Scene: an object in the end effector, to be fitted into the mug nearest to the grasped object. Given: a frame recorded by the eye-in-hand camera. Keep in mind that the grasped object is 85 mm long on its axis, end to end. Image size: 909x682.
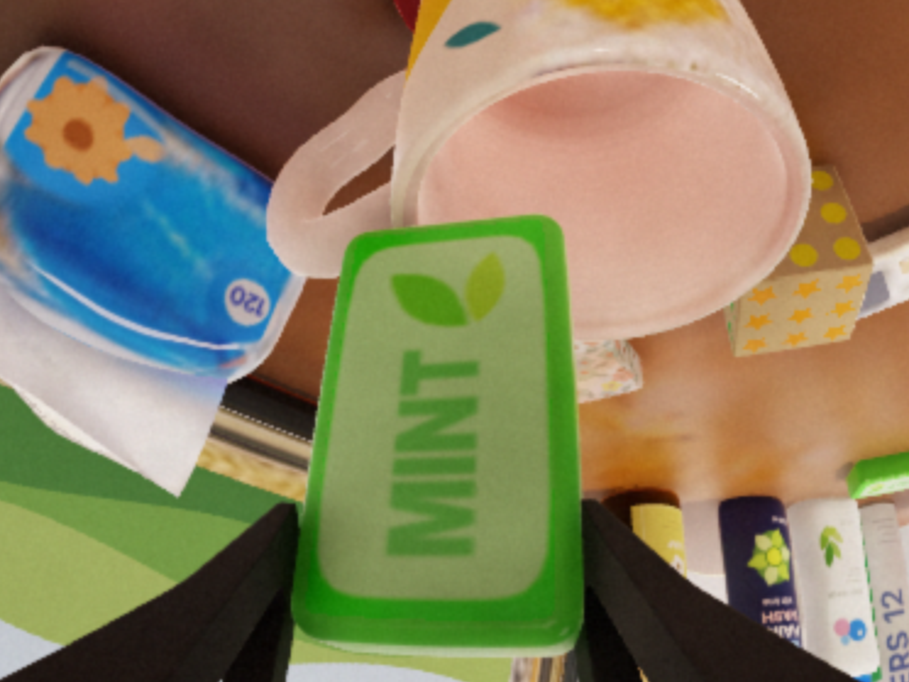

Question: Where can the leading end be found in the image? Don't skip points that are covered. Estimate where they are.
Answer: [459, 249]
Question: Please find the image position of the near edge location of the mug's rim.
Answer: [617, 71]
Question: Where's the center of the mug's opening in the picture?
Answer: [606, 231]
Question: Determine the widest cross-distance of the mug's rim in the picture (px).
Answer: 382
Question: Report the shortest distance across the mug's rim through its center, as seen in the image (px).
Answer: 260
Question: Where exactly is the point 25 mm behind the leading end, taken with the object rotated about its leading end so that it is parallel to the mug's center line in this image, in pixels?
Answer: [454, 346]
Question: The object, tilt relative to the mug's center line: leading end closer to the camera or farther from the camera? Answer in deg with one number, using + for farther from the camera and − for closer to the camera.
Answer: 0
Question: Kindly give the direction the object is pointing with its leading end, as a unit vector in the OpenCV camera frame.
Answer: [0.04, -0.80, 0.60]
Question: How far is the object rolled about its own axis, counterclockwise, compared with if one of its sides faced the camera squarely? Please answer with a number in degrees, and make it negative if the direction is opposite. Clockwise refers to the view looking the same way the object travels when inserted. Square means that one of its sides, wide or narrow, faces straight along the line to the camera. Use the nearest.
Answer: +13
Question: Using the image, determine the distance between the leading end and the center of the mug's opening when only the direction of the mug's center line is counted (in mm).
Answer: 0.9
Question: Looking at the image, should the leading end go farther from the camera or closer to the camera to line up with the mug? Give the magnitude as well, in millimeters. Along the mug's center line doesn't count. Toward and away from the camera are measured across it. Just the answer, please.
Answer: 3.5 mm closer
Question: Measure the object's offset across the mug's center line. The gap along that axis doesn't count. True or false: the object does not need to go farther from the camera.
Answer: True
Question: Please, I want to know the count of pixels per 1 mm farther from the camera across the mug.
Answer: 3.0
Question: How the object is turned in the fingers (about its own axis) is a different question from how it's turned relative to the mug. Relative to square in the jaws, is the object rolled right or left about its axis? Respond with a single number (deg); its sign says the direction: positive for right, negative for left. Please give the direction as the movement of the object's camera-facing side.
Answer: -14
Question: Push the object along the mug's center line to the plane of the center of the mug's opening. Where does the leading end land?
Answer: [460, 246]
